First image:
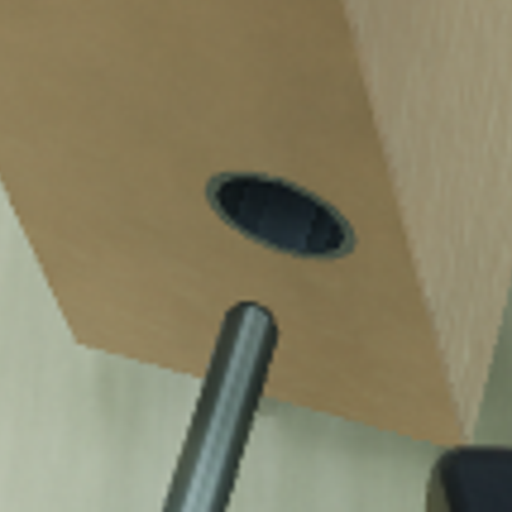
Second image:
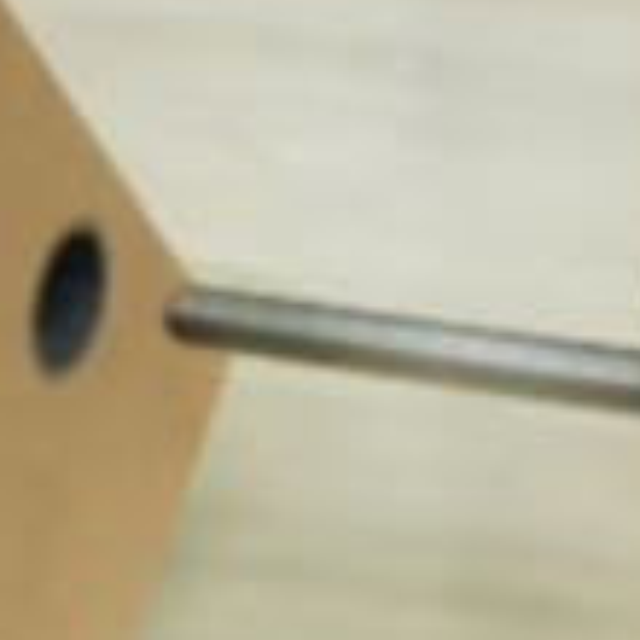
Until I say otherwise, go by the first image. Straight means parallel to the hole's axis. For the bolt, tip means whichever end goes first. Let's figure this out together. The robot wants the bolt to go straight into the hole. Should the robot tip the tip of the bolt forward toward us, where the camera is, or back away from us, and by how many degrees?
Forward toward us, 5 degrees.
